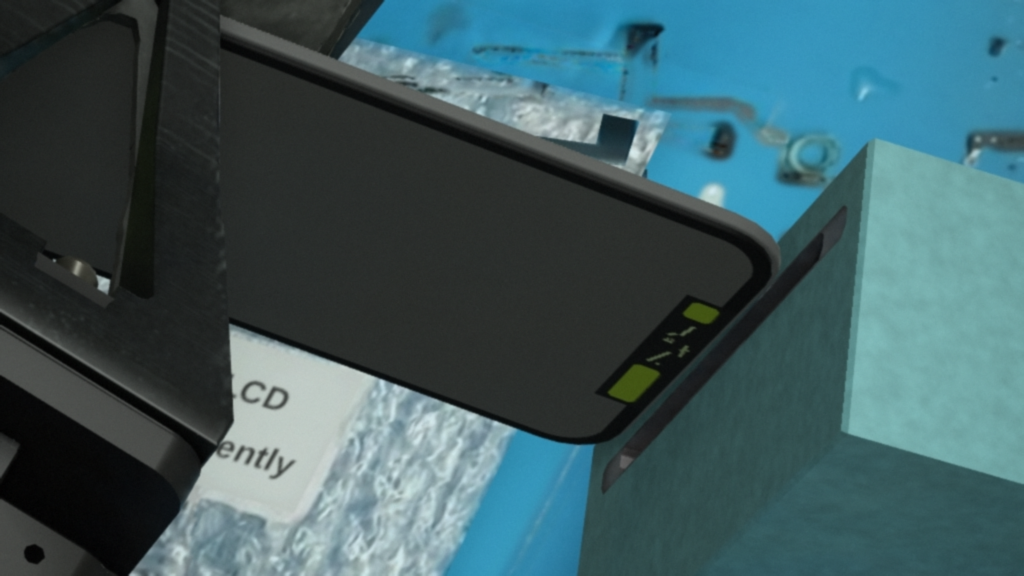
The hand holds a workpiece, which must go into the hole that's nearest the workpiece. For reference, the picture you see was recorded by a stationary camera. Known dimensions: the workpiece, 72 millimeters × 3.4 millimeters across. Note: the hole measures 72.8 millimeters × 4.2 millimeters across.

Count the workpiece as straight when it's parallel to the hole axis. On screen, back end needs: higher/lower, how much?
Lower, 4°
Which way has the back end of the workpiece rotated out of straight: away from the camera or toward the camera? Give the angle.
Away from the camera, 2°
